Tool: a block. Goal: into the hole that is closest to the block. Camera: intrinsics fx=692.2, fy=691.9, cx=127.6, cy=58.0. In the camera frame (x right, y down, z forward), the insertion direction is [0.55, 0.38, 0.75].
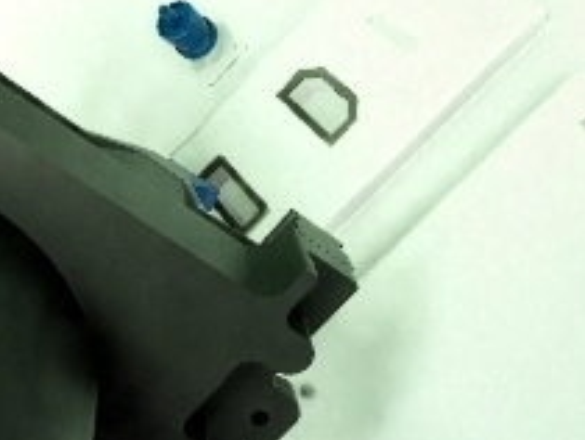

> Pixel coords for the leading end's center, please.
[190, 185]

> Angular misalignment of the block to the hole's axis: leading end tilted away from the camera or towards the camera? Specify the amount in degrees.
4.6° away

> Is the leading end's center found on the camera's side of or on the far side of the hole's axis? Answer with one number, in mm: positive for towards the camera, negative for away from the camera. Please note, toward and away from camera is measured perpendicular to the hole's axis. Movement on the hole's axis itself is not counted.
-9.4

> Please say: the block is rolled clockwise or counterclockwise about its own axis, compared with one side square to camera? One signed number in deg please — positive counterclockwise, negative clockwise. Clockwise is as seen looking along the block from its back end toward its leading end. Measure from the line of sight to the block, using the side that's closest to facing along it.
-27.1

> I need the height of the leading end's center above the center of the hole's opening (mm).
6.4

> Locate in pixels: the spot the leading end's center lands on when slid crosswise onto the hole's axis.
[220, 190]

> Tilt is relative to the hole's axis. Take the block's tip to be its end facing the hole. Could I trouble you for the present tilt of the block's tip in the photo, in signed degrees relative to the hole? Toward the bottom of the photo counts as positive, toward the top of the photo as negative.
-11.9°

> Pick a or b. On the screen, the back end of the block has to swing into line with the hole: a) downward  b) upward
b

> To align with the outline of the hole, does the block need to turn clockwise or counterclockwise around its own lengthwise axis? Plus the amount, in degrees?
15.1° clockwise

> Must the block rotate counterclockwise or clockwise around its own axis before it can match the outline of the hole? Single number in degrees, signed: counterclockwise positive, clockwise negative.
-15.1

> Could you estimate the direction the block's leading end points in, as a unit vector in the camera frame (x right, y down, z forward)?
[0.57, 0.17, 0.80]

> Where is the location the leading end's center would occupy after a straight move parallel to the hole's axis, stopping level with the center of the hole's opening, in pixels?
[201, 190]
